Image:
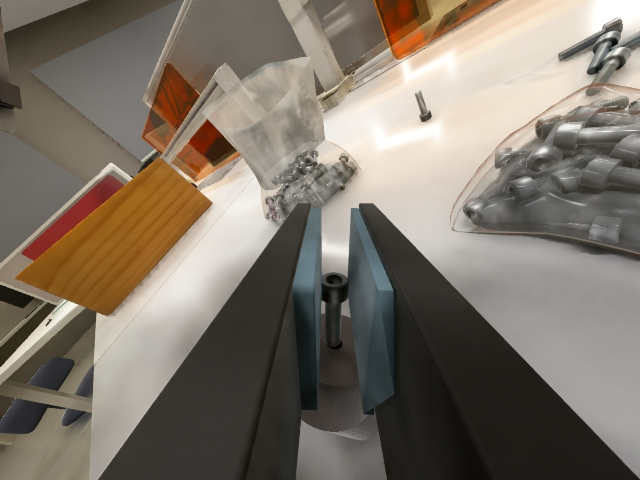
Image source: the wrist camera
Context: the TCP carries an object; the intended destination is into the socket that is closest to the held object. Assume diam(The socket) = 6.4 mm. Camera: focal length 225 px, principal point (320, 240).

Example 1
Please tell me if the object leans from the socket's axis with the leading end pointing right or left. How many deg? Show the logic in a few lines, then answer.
Leading end at (332, 341)
20 mm back along its center line: (333, 295)
If it were straight, that would be at (338, 292)
The difference has a component of 4.7 px left
At about 3.07 px/mm, that's 4.7 / 3.07 = 1.5 mm
Its back end leans asin(1.5 / 20) = 4° that way, so its leading end points right
Answer: 4 deg right
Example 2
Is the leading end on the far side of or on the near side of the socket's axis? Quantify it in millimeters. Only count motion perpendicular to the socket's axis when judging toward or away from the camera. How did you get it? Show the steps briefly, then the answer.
Leading end at (332, 341), socket at (334, 342)
Gap along the axis ≈ 2.6 mm
Pushed straight in, it lands at (331, 347)
Its miss has a component of 4.6 px to the near side
Scale that way ≈ 2.05 px/mm
Offset = 4.6 / 2.05 = 2.2 mm
Answer: 2.2 mm to the near side
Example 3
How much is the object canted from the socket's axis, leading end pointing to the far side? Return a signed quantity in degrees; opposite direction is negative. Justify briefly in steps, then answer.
Leading end at (332, 341)
20 mm back along its center line: (333, 295)
If it were straight, that would be at (338, 292)
The difference has a component of 2.6 px to the near side
At about 1.65 px/mm, that's 2.6 / 1.65 = 1.6 mm
Its back end leans asin(1.6 / 20) = 5° that way, so its leading end points to the far side
Answer: 5
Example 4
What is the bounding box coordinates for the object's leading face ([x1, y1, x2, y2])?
[325, 335, 340, 347]
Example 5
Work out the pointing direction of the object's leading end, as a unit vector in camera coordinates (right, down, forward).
[0.01, 0.92, 0.39]
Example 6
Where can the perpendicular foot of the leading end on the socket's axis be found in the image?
(334, 337)
